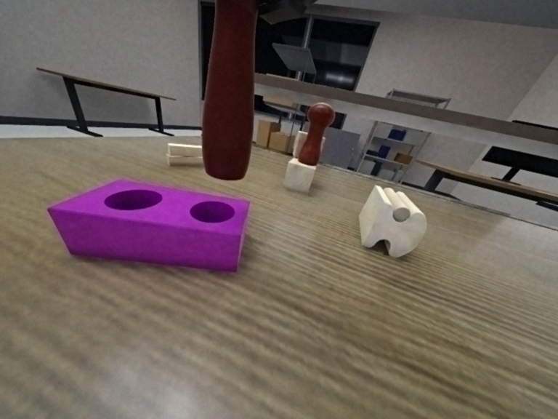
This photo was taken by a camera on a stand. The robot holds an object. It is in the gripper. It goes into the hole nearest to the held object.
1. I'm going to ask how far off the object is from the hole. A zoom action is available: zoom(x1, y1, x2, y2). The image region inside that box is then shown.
zoom(60, 0, 380, 320)
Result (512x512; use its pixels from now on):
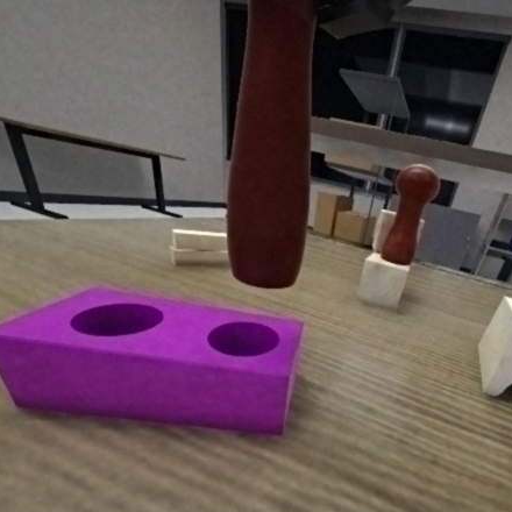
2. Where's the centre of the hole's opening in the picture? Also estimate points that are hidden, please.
(245, 337)
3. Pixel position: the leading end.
(265, 278)
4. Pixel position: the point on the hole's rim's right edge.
(279, 338)
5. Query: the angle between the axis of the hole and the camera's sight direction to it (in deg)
59
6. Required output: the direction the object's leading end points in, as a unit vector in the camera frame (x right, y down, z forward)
[-0.22, 0.85, 0.48]
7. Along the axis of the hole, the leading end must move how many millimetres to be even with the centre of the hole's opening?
17.9 mm
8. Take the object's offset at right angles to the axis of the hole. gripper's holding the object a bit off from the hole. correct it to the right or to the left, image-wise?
to the left
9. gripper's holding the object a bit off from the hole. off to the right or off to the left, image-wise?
to the right
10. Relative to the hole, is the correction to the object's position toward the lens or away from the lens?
Toward the lens
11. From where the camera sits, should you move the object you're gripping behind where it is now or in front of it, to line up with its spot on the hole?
In front
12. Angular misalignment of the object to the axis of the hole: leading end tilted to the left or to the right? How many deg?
1° left
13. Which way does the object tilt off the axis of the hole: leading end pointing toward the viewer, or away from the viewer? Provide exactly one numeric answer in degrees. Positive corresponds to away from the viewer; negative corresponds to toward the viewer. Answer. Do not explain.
1
